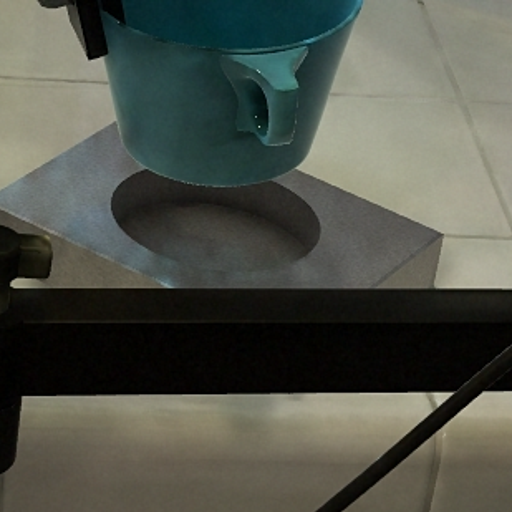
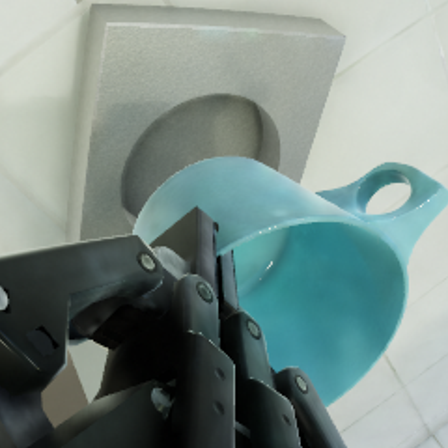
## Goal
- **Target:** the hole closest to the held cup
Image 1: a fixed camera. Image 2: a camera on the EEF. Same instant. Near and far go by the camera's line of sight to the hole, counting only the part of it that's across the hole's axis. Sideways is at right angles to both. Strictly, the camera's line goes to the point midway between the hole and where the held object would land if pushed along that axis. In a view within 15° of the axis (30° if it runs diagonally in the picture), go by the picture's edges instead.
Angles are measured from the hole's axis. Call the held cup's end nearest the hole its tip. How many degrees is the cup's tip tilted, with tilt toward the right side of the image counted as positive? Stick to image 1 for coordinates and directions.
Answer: 5°
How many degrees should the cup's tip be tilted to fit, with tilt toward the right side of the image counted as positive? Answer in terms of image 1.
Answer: -5°
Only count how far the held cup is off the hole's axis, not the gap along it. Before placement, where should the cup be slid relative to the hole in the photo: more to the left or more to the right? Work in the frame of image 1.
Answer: It should be slid more to the right.
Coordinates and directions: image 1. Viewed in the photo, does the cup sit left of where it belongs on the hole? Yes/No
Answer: Yes
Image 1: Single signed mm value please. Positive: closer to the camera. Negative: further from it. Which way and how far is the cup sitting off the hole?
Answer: 11.8
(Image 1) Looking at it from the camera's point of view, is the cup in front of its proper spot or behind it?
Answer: front
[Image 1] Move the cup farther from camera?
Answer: Yes
